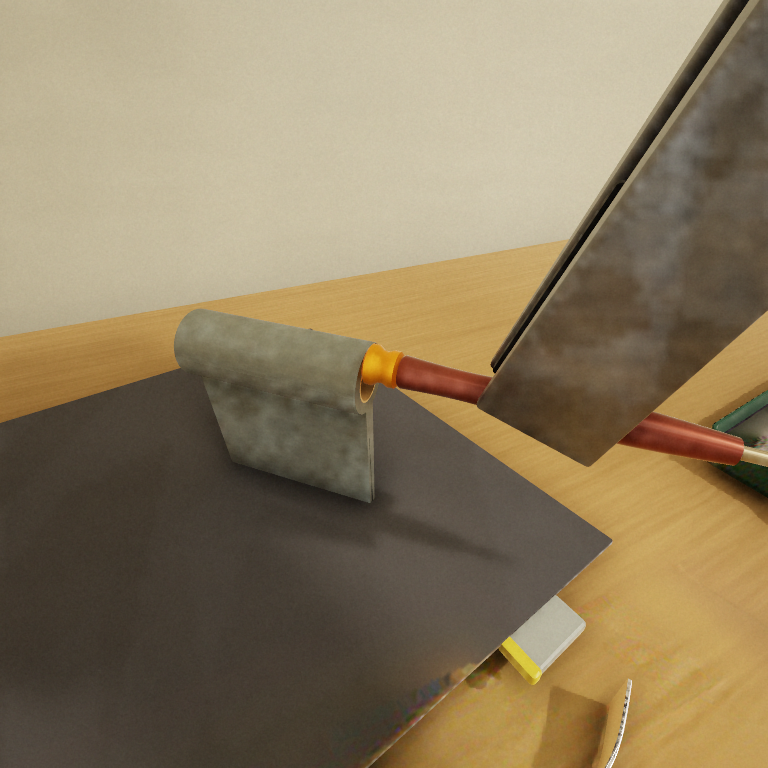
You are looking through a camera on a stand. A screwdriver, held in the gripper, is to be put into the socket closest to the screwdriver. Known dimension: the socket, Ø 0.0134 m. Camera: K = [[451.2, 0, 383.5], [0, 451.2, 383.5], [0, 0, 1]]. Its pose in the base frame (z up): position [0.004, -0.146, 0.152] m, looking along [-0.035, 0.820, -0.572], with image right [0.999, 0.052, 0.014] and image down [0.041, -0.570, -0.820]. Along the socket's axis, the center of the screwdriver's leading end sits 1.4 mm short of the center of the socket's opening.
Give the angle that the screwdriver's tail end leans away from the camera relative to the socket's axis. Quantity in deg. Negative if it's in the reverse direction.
0

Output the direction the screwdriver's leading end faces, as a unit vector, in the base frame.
[-0.95, 0.30, 0.03]

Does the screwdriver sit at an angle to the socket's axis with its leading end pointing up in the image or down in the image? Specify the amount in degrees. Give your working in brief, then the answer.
Leading end at [368, 363]
50 mm back along its center line: [552, 407]
If it were straight, that would be at [554, 402]
The difference has a component of 5.3 px down in the image
At about 3.99 px/mm, that's 5.3 / 3.99 = 1.3 mm
Its tail end leans asin(1.3 / 50) = 1° that way, so its leading end points up in the image
Final answer: up, 1°

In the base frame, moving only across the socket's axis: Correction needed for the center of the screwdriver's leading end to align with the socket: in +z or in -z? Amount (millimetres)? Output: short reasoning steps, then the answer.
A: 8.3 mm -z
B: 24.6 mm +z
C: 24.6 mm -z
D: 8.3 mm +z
Move down in the image ≈ 4.4 mm, along [-0.17, -0.55, -0.82]
Move away from the camera ≈ 8.1 mm, along [0.24, 0.78, -0.58]
z: 4.4 × -0.82 + 8.1 × -0.58 = -8.3 mm
Final answer: A

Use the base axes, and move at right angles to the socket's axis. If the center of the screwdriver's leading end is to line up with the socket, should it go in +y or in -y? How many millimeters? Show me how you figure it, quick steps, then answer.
Move down in the image ≈ 4.4 mm, along [-0.17, -0.55, -0.82]
Move away from the camera ≈ 8.1 mm, along [0.24, 0.78, -0.58]
y: 4.4 × -0.55 + 8.1 × 0.78 = 3.9 mm
Final answer: +y, 3.9 mm

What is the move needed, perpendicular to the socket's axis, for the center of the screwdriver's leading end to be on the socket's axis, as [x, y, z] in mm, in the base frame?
[1.2, 3.9, -8.2]

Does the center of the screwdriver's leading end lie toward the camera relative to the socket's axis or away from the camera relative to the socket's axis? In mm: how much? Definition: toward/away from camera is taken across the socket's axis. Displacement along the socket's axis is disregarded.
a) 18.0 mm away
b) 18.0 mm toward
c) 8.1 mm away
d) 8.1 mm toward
d
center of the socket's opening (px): [369, 379]
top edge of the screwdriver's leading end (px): [373, 343]
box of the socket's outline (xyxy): [360, 357, 377, 400]
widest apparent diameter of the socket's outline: 45 px
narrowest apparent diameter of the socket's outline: 14 px
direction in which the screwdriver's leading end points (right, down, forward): [-0.93, -0.23, 0.27]
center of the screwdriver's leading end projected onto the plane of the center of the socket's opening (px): [363, 362]
